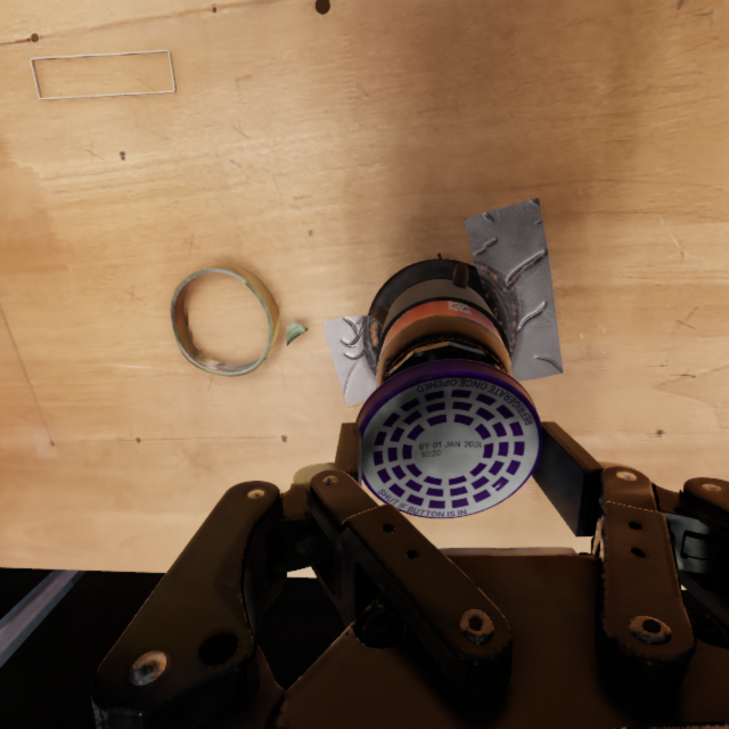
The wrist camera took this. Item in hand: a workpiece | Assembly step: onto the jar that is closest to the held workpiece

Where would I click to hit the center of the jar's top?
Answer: (445, 409)
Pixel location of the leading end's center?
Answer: (444, 438)
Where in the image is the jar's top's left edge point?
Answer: (380, 414)
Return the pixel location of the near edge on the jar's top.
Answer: (439, 345)
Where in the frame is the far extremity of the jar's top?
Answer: (451, 466)
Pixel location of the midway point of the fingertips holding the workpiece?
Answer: (441, 439)
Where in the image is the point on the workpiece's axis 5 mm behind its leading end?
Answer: (446, 447)
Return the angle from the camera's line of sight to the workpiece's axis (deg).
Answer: 40°
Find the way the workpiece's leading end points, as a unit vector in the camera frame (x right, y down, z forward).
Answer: [0.00, -0.49, 0.87]
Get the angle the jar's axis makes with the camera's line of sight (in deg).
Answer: 25°
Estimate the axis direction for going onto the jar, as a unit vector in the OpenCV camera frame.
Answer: [0.13, -0.33, 0.94]
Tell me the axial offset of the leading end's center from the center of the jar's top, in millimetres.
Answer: 41 mm
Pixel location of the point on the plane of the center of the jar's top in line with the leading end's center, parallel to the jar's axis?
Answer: (440, 395)
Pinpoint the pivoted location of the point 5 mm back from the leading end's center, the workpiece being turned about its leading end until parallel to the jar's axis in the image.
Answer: (445, 445)
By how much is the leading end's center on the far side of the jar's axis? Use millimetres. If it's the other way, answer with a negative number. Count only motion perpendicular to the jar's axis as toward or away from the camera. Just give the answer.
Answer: -7
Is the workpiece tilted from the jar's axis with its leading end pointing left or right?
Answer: left
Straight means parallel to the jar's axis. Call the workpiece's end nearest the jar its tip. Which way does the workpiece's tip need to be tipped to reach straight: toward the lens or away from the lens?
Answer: Away from the lens, by 11°.
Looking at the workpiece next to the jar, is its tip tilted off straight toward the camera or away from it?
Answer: Its tip is tilted off toward the camera.
